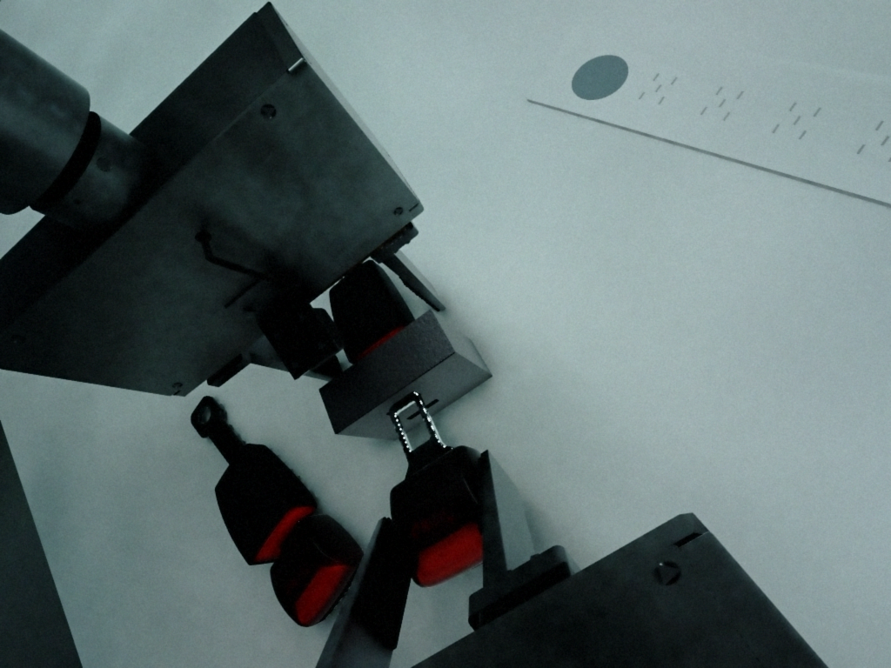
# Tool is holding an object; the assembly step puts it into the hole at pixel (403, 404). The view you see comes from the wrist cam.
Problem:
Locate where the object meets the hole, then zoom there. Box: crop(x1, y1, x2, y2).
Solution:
crop(330, 360, 540, 570)
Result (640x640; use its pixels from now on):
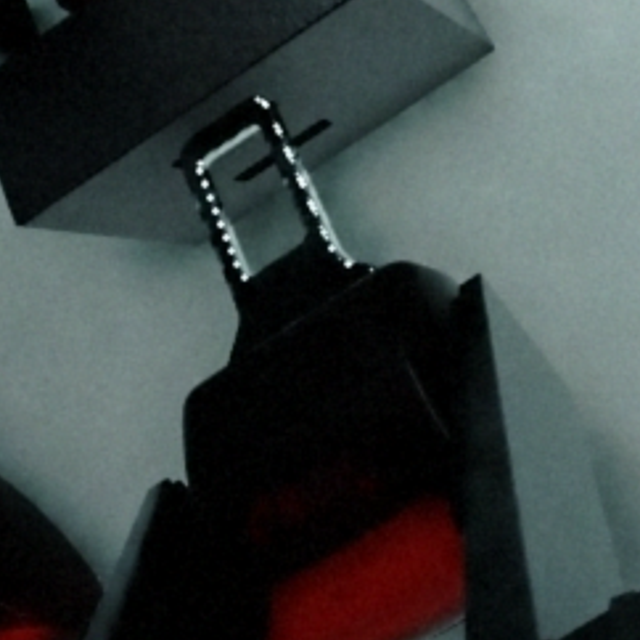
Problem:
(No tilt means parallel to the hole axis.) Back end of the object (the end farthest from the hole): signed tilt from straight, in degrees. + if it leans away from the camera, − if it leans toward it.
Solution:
-5°
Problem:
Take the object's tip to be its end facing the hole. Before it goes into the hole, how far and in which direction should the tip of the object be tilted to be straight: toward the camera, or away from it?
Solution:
5° toward the camera
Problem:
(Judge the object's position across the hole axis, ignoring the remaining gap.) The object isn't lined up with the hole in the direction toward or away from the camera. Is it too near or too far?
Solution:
Too near
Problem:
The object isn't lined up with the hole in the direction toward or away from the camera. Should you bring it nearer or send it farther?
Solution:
Farther
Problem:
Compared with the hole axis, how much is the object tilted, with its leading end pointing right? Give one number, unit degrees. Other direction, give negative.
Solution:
2
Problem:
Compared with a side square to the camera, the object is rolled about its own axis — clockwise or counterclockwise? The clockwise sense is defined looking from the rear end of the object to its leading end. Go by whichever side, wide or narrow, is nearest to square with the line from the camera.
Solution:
Counterclockwise
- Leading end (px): (221, 119)
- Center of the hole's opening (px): (224, 135)
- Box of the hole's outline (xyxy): [168, 99, 281, 169]
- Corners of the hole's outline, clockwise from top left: (168, 166), (266, 99), (281, 104), (184, 169)
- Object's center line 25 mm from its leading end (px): (273, 242)
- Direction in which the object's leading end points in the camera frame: [-0.40, -0.74, 0.53]
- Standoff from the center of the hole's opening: 3 mm
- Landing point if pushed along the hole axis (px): (214, 105)
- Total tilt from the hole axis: 6 deg
